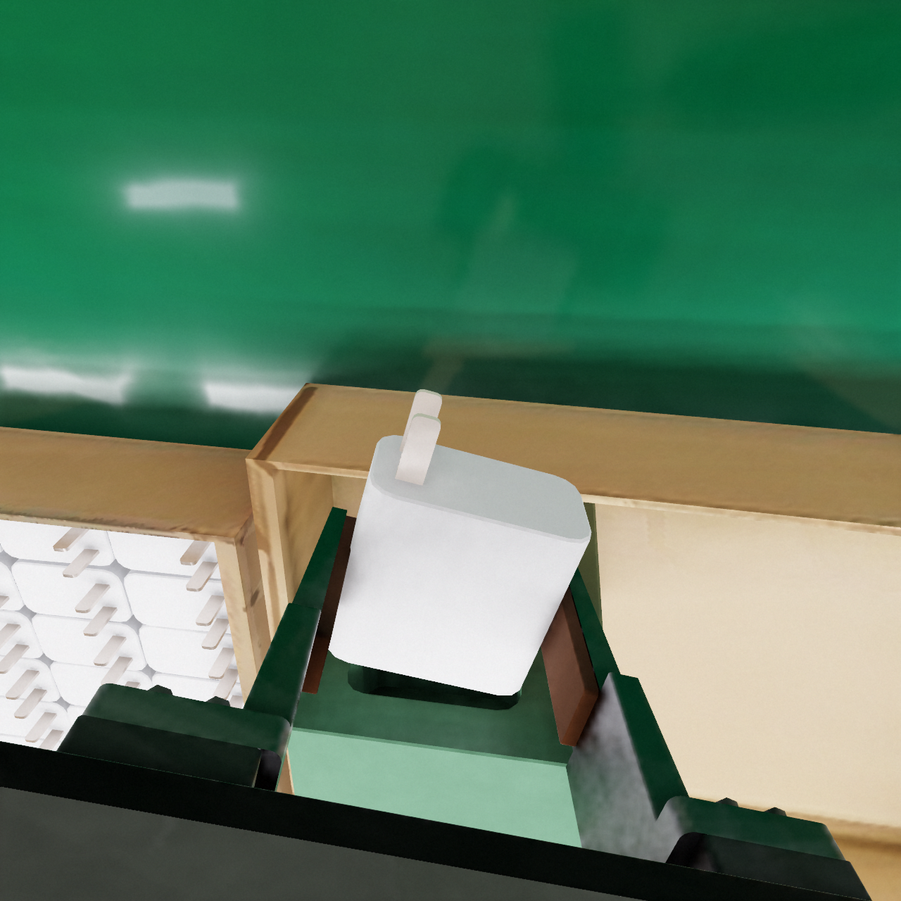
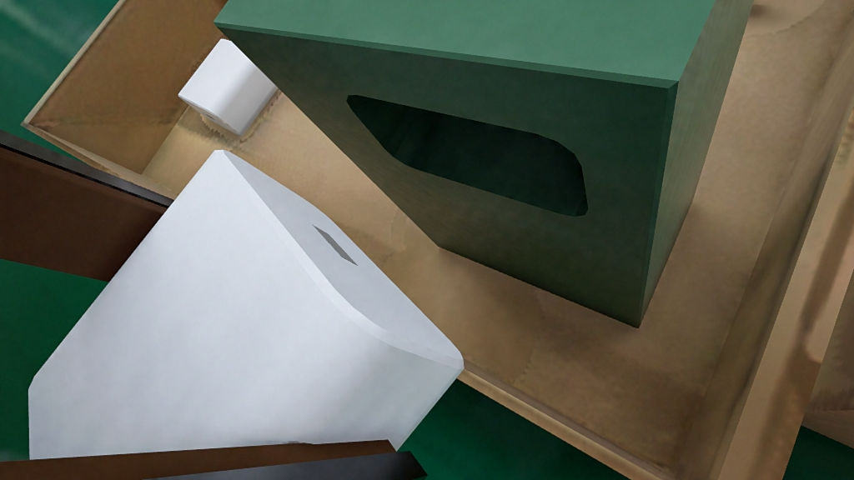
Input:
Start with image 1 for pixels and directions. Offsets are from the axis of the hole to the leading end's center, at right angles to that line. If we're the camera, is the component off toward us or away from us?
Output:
toward us
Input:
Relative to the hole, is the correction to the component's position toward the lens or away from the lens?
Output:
Away from the lens
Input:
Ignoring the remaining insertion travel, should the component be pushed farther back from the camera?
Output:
Yes.
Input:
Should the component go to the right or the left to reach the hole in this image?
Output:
The right
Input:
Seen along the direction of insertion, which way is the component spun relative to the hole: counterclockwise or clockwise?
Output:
It's spun counterclockwise.
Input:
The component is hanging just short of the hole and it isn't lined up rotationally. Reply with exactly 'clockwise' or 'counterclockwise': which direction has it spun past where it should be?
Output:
counterclockwise
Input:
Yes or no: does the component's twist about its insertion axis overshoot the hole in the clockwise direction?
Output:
No
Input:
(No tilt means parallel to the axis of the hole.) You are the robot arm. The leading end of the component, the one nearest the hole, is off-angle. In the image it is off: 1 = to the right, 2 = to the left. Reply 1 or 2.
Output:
2
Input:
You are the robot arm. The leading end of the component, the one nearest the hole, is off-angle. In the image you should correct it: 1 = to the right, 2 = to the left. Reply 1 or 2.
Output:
1
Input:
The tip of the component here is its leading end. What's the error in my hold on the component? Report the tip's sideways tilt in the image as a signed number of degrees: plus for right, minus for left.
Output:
-15°
